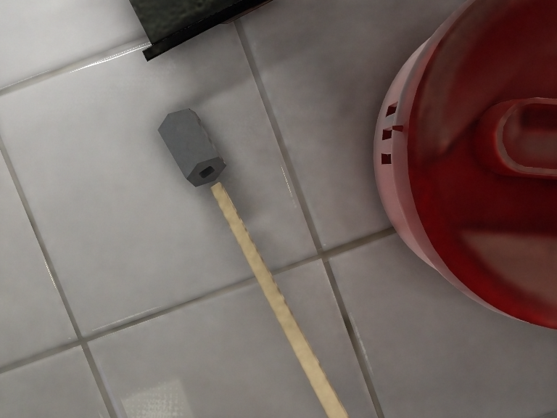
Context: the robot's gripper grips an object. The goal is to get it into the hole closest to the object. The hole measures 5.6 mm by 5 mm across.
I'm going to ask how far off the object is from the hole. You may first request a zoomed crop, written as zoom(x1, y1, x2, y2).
zoom(170, 130, 290, 250)
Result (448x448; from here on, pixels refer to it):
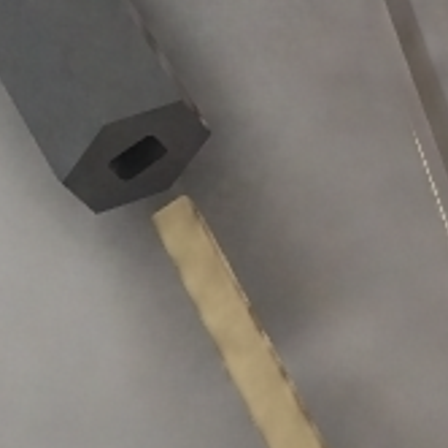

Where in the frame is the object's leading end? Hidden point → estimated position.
(175, 216)

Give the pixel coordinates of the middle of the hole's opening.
(137, 158)

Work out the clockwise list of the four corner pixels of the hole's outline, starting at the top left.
(105, 164), (151, 132), (169, 152), (124, 183)

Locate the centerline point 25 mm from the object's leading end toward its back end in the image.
(264, 385)

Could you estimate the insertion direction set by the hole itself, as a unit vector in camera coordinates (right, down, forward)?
[-0.49, -0.76, 0.43]

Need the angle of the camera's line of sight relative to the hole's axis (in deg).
57.7°

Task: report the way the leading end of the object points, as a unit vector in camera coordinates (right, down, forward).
[-0.40, -0.65, 0.65]

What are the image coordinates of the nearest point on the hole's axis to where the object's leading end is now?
(168, 209)

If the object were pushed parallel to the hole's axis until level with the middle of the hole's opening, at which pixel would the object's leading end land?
(145, 165)

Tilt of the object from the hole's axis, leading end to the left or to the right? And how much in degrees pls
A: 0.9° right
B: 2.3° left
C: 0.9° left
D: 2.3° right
D

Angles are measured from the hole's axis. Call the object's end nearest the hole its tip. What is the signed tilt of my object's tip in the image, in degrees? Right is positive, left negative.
2.3°

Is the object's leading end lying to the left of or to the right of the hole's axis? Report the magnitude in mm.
Right, 0.3 mm

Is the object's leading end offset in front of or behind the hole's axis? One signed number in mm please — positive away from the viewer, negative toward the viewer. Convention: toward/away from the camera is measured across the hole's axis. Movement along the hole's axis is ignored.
1.9

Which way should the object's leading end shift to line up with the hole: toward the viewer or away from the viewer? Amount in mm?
Toward, 1.9 mm

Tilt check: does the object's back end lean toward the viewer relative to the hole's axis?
Yes

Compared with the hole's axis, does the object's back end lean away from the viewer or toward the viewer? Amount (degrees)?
Toward, 15.0°
